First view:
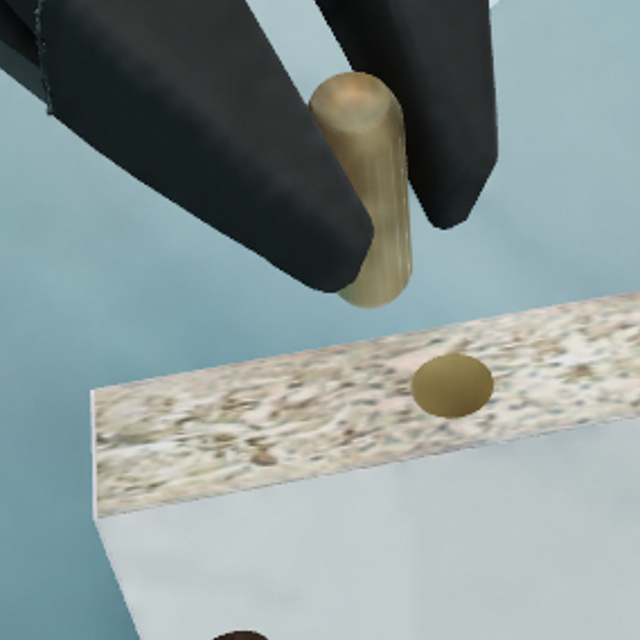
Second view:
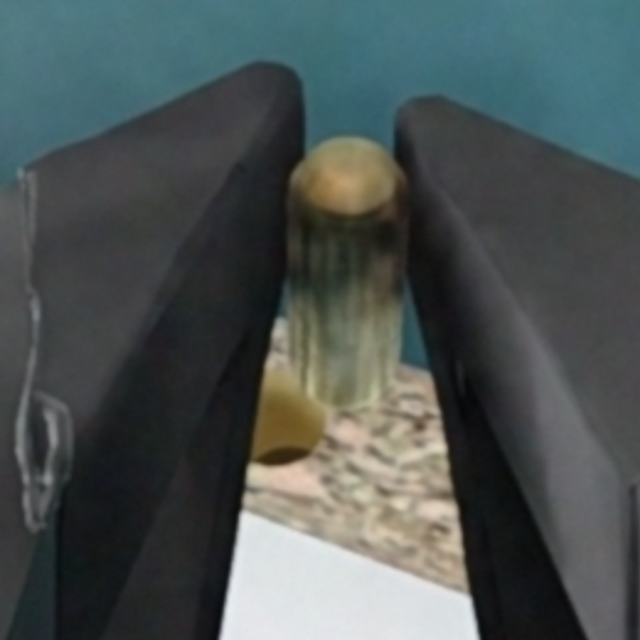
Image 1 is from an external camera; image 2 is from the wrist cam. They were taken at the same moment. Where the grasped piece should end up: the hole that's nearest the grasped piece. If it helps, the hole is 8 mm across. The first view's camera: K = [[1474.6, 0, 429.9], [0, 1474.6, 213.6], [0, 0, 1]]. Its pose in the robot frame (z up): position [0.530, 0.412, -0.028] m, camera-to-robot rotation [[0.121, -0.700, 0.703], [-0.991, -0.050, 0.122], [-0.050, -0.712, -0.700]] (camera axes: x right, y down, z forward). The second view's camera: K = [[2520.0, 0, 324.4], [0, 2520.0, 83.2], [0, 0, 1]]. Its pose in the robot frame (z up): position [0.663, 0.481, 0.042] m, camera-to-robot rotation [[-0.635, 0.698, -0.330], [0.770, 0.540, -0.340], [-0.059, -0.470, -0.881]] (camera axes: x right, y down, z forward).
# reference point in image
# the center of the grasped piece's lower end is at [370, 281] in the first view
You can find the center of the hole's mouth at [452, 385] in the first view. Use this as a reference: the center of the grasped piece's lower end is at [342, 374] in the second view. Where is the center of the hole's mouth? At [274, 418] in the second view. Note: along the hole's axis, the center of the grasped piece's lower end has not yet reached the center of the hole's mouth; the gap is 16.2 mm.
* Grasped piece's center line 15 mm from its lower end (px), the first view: [359, 179]
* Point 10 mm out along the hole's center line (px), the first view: [448, 317]
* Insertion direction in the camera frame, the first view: [0.05, 0.71, 0.70]
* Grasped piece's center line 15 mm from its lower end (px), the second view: [346, 258]
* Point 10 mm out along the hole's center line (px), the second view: [264, 370]
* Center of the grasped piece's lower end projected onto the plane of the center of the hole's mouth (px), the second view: [353, 452]
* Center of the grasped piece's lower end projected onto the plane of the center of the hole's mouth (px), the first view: [383, 394]
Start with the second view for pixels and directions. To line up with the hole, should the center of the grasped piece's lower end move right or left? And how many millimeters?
5 mm left
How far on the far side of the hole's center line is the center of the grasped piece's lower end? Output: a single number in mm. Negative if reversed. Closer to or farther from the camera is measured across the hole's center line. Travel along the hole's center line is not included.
-4
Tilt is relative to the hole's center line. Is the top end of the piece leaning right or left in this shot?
Right.
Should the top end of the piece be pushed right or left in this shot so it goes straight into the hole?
Left.
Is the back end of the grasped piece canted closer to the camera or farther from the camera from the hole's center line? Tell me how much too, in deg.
8° farther
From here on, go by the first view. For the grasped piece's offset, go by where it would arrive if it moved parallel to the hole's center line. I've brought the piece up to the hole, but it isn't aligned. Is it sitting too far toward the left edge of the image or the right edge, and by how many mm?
The left edge, 7 mm
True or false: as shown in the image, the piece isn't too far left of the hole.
False
